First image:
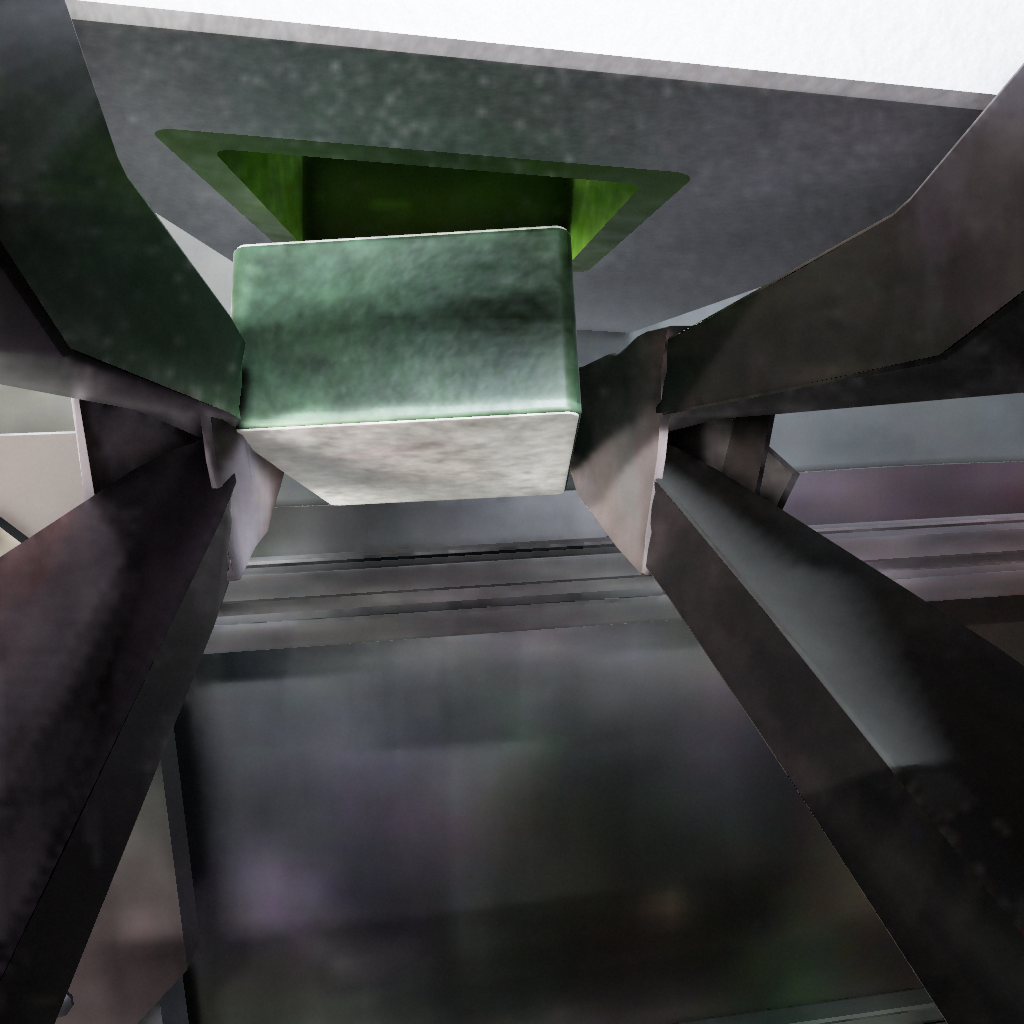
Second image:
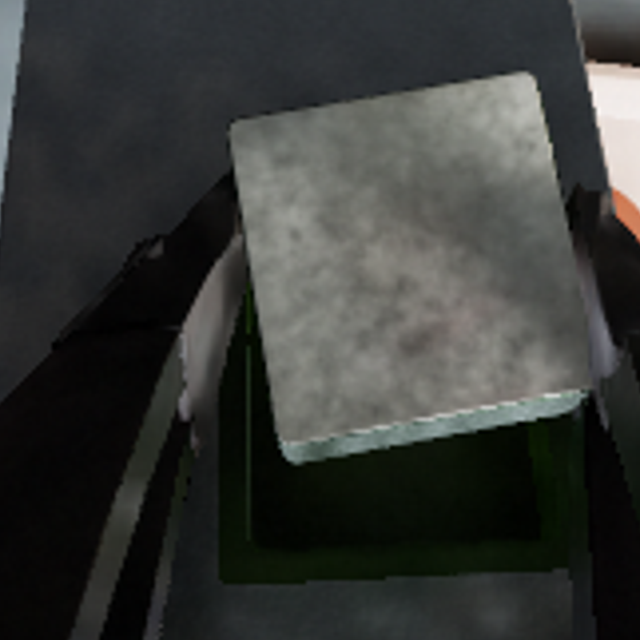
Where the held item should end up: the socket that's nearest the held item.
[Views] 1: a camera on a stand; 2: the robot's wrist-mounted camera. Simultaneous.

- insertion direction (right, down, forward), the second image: [-0.06, 0.60, 0.79]
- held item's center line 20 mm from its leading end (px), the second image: (409, 253)

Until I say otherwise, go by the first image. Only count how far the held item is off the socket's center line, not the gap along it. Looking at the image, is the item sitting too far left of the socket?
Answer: Yes
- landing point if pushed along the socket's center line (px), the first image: (428, 243)
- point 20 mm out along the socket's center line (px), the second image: (406, 316)
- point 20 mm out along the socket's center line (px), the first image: (431, 399)

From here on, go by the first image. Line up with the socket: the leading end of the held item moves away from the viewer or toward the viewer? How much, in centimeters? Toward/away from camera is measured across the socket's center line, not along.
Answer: toward, 1.06 cm
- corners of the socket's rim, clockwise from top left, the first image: (210, 148), (642, 184), (566, 266), (304, 248)

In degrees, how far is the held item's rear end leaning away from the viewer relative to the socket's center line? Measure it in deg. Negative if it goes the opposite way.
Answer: -21

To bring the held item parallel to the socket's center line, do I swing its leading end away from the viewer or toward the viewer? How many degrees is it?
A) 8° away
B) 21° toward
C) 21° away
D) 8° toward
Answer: B
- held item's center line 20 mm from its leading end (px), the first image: (429, 461)
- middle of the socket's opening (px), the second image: (396, 399)

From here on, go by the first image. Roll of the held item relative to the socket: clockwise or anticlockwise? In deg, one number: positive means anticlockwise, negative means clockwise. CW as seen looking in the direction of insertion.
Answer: 7

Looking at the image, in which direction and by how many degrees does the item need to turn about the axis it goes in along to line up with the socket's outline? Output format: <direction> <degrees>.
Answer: clockwise 7
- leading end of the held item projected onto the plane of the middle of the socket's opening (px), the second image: (399, 326)
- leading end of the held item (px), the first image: (426, 315)
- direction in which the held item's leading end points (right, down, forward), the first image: [-0.04, -0.98, 0.19]
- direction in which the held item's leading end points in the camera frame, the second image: [-0.03, 0.28, 0.96]
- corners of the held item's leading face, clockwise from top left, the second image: (237, 172), (513, 124), (577, 411), (285, 466)

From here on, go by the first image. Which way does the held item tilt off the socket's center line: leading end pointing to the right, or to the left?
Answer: left

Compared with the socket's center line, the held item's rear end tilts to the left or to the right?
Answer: right
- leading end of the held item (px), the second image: (403, 289)
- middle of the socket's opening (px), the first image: (436, 223)

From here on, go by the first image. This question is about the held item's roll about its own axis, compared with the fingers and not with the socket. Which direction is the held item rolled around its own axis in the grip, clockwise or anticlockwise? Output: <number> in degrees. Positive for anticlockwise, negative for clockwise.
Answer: 14

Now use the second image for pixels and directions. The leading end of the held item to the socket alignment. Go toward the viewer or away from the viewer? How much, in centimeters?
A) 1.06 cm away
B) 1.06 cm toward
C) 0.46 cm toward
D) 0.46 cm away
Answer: B
